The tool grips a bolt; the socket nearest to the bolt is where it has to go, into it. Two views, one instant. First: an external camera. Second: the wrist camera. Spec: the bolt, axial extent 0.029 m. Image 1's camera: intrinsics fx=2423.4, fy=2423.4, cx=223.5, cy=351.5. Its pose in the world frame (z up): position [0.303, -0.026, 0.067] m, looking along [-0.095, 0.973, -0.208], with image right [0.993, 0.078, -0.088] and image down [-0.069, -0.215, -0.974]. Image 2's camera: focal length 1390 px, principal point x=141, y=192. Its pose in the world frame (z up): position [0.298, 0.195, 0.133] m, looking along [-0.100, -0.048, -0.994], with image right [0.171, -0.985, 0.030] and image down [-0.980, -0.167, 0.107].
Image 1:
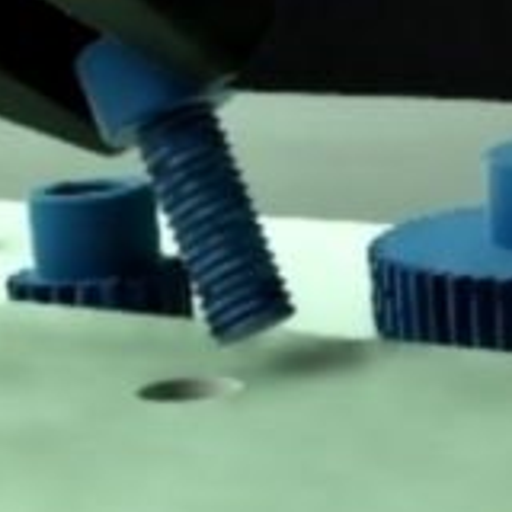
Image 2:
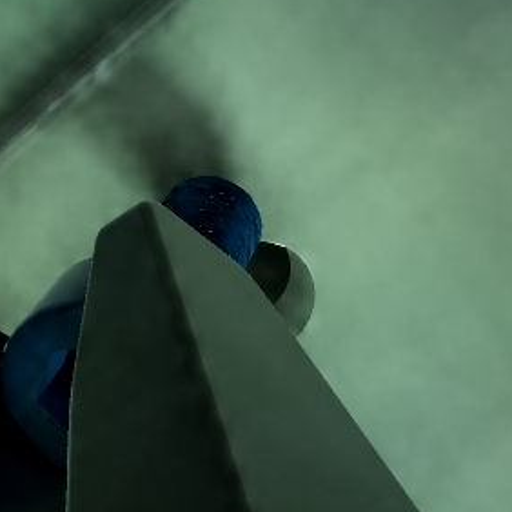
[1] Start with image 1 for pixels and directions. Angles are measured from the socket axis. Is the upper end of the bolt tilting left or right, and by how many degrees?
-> Left, 17 degrees
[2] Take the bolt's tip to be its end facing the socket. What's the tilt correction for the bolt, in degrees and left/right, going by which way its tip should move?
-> 17° left
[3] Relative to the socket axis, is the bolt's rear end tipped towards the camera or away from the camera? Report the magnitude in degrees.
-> Away, 19 deg
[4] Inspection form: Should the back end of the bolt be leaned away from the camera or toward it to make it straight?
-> The back end should be leaned 19° toward the camera.
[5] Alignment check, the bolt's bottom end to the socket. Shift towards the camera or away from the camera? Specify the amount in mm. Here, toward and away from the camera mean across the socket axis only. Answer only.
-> Towards, 4.7 mm
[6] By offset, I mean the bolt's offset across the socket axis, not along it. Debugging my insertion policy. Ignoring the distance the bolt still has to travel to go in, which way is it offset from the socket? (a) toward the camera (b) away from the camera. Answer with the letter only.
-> b
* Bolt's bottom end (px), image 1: x=256, y=329
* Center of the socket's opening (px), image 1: x=189, y=388
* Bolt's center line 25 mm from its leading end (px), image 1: x=152, y=73
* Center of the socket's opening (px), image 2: x=259, y=296
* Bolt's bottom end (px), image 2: x=211, y=221
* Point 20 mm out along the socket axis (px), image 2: x=293, y=349
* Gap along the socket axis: 3.7 mm
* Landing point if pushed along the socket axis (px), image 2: x=208, y=215
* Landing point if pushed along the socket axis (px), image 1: x=260, y=370
